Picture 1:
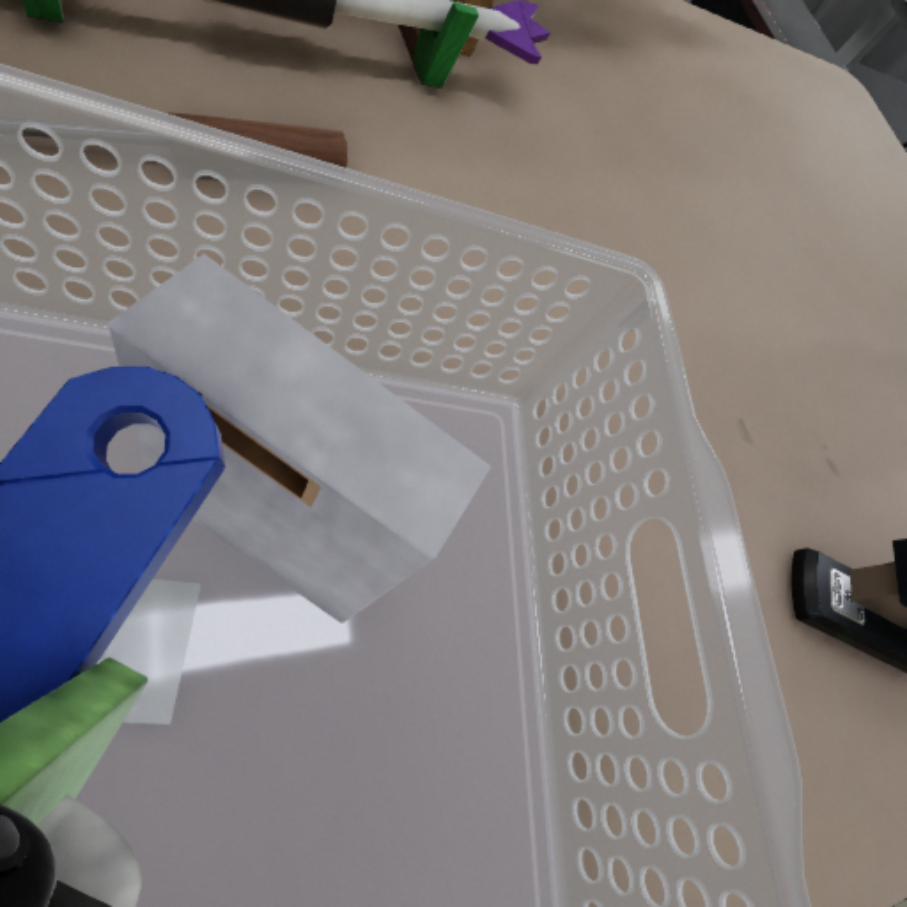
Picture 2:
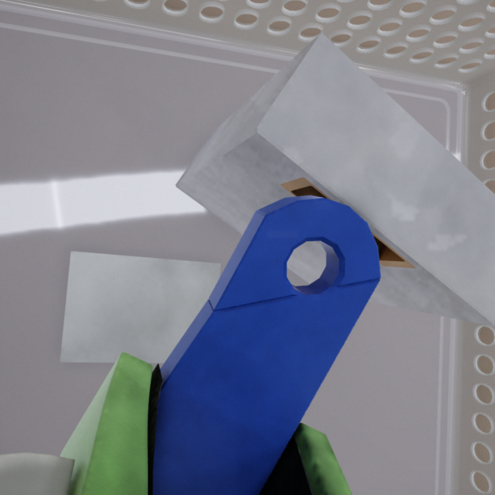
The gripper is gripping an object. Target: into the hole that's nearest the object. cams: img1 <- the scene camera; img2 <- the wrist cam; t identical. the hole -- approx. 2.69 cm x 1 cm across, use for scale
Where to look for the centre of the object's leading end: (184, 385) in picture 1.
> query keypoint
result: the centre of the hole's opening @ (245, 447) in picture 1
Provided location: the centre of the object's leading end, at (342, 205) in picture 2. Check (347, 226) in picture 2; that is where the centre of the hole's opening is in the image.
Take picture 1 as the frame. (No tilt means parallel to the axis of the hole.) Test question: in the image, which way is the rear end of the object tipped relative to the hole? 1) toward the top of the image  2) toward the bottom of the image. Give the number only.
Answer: 2

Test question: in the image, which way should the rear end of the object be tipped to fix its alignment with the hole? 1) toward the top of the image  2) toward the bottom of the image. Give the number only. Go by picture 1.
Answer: 1

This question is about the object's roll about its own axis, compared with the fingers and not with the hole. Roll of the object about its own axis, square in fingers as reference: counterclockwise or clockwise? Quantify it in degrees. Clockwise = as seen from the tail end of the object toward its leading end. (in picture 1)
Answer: 1 deg counterclockwise

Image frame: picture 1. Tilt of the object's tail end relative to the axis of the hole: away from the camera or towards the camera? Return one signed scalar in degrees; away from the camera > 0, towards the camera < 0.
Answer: +10

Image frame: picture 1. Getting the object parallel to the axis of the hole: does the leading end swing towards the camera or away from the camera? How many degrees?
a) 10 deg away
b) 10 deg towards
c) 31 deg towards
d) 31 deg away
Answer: a

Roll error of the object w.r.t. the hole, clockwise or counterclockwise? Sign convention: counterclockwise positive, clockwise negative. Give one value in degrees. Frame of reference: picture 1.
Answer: +1

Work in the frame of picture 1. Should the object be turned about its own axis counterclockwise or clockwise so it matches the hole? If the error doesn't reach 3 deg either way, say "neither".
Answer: neither

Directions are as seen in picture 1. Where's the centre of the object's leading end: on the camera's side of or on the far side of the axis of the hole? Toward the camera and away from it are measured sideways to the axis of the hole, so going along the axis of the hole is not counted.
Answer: Camera's side

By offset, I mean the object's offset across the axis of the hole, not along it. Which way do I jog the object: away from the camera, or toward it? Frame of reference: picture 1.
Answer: away
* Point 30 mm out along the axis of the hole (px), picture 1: (117, 579)
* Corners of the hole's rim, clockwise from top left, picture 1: (184, 390), (308, 480), (301, 498), (186, 416)
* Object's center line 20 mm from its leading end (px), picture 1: (99, 492)
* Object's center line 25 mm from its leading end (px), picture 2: (269, 327)
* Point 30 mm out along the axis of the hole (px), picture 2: (273, 347)
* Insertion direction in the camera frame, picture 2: [0.53, -0.83, 0.18]
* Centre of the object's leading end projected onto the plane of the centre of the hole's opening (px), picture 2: (351, 189)
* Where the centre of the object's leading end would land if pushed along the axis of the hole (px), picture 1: (199, 372)
